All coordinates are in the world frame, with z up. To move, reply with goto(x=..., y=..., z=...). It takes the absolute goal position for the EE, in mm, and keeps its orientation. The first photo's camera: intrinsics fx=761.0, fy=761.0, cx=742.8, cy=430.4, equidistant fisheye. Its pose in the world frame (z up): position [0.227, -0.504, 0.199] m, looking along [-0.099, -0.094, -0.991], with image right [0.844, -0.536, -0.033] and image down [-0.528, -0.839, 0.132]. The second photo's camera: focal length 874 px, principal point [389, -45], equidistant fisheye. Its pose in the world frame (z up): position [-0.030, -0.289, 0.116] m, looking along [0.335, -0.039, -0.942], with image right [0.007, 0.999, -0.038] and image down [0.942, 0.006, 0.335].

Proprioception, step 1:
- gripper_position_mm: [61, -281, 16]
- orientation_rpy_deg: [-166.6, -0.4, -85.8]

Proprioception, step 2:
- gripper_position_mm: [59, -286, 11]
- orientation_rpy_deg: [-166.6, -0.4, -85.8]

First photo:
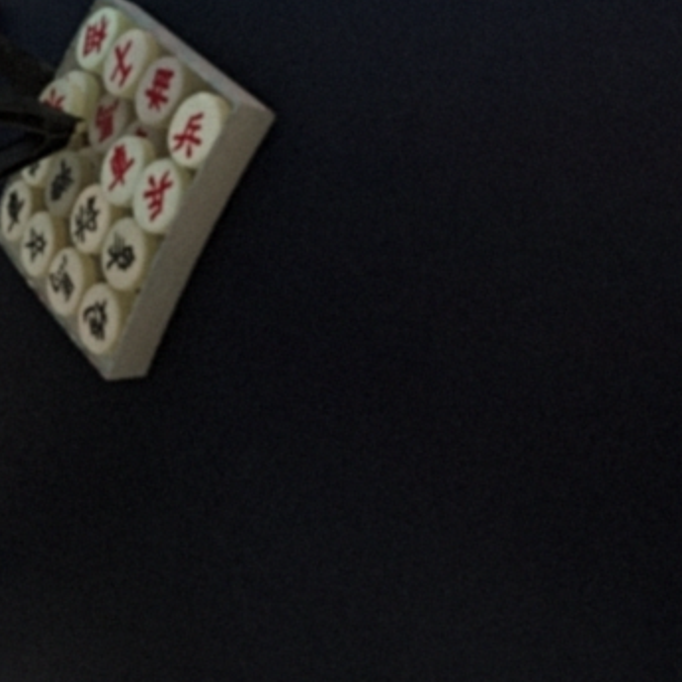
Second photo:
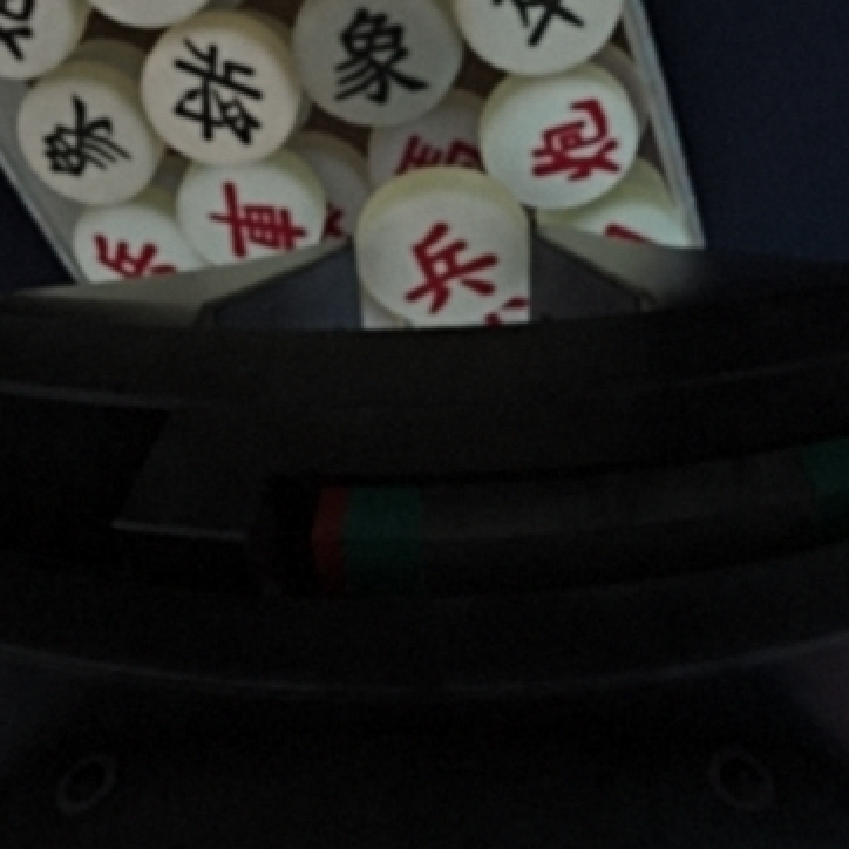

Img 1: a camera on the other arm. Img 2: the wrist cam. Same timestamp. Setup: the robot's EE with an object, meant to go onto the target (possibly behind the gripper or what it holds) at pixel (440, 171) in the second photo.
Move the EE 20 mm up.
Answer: goto(x=59, y=-286, z=31)
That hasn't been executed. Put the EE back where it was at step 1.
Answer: goto(x=61, y=-281, z=16)
